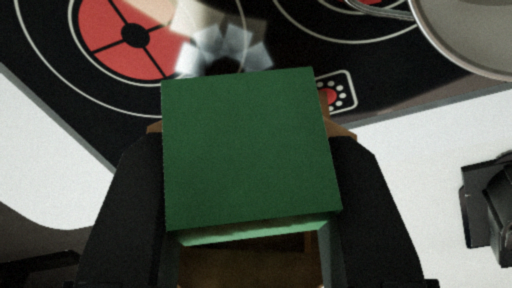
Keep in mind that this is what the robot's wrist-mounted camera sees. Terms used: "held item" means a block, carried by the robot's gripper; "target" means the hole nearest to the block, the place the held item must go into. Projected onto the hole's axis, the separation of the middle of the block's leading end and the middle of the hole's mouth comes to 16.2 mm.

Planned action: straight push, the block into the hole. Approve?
Not yet. Turn the block 10° clockwise, as seen from its tail end. Then slide it straight in.
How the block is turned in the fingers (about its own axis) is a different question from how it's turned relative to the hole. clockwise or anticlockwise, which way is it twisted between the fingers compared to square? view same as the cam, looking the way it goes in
anticlockwise
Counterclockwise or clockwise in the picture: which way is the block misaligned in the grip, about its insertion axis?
counterclockwise
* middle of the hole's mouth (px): (249, 189)
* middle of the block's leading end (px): (245, 174)
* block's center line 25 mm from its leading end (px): (246, 142)
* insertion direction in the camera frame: [-0.01, 0.38, 0.93]
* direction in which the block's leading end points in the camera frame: [-0.03, 0.37, 0.93]
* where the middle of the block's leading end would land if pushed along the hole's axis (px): (246, 188)
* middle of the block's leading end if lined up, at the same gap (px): (248, 174)
